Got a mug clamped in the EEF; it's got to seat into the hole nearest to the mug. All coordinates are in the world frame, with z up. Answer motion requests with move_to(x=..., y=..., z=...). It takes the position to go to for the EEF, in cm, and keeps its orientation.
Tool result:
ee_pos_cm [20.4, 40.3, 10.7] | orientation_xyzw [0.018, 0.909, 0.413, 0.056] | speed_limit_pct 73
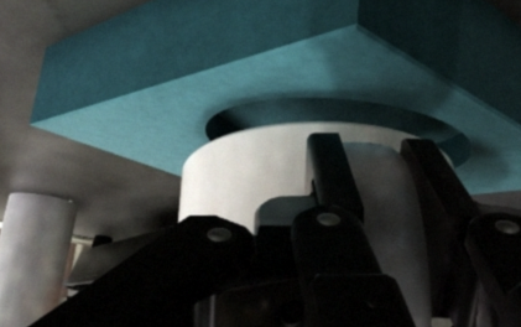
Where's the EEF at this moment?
[20.4, 40.3, 10.7]
